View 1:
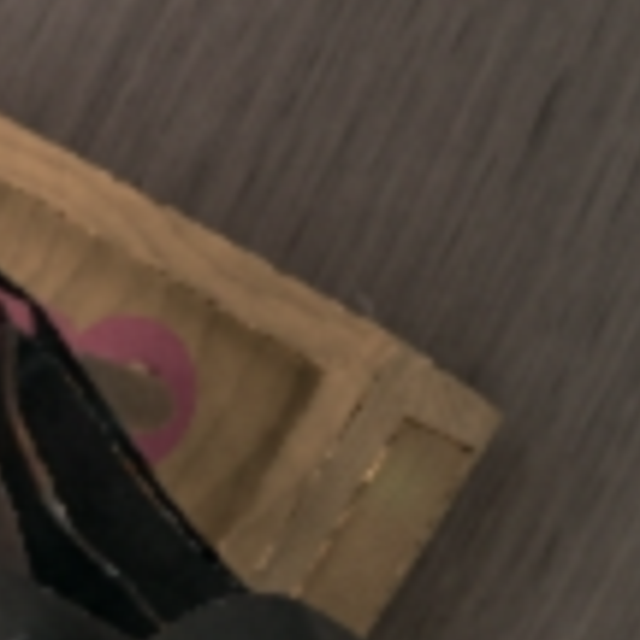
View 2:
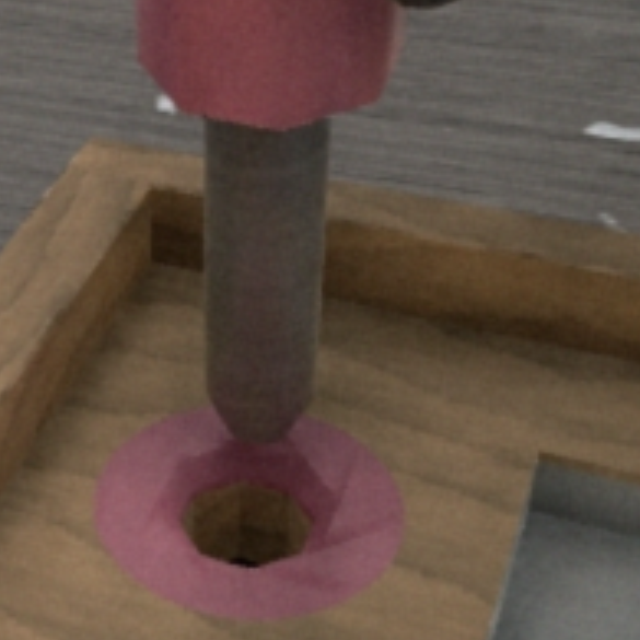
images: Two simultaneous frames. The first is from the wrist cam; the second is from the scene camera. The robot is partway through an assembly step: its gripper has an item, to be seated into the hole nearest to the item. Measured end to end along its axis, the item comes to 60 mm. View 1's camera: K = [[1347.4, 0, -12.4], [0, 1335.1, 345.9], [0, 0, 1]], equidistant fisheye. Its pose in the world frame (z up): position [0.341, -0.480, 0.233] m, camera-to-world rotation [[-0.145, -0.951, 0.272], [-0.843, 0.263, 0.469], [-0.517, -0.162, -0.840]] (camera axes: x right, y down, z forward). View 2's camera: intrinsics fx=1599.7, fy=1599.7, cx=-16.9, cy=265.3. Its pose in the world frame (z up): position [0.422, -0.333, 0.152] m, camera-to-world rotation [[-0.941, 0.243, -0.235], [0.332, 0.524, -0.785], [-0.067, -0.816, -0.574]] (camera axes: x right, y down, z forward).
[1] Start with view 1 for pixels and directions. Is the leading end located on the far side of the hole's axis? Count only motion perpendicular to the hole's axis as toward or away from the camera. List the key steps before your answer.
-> View 1: leading end at (160, 409), hole at (122, 393)
View 2: leading end at (258, 421), hole at (246, 503)
Let g be the gap along the axis, d the offset away from view 1's camera, and s the offset downward in view 1
s ≈ 0.5 mm
In view 1 it looks -5.4 mm out along the axis: 0.45 g + 0.89 d = -5.4
In view 2 it looks 6.1 mm out along the axis: 0.72 g - 0.69 d - 0.01 s = 6.1
Solving: g = 1.8 mm, d = -7.0 mm
Final answer: no
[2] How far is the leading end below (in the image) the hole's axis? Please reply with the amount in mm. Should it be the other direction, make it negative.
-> 0.5
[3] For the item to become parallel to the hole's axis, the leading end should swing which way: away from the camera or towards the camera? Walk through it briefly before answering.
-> If it were straight, the item would be seen about 25° from end-on
It's seen about 30° from end-on
Its tail end leans 30 - 25 = 5° away from the camera, so its leading end points towards the camera
Final answer: away
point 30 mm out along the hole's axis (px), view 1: (10, 360)
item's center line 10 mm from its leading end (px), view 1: (122, 397)
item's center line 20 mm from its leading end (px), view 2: (264, 210)
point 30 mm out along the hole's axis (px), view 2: (260, 144)
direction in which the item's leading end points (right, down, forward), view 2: [0.09, 0.76, 0.64]
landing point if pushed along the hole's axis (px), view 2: (257, 440)
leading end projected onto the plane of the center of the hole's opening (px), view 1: (165, 410)
